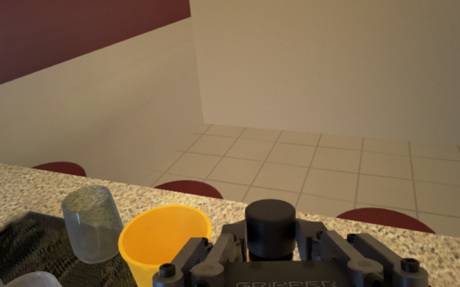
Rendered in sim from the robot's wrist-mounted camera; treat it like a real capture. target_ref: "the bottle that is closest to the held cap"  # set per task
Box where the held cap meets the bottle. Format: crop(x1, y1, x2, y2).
crop(220, 187, 320, 287)
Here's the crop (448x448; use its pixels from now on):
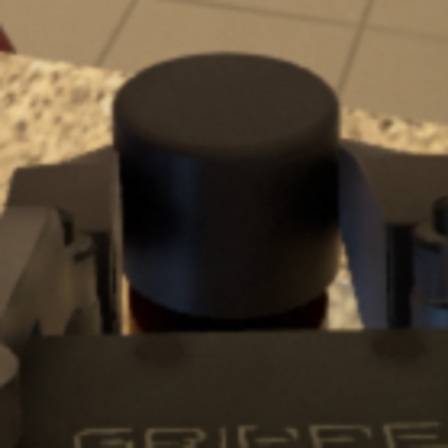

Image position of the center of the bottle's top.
(226, 286)

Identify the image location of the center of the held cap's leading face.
(228, 253)

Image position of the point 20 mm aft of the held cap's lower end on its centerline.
(225, 123)

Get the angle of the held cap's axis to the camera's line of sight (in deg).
58°

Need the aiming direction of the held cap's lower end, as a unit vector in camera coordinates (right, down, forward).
[0.05, 0.96, 0.27]

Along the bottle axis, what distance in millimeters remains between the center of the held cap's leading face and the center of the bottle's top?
4 mm

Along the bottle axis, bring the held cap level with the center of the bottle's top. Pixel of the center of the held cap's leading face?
(229, 276)

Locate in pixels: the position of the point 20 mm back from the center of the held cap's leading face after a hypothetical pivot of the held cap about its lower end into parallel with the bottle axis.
(225, 139)

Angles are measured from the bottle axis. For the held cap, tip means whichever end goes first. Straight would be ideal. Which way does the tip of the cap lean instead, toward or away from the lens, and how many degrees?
Toward the lens, 11°

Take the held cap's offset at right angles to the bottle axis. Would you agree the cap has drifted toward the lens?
No

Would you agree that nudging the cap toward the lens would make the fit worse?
No
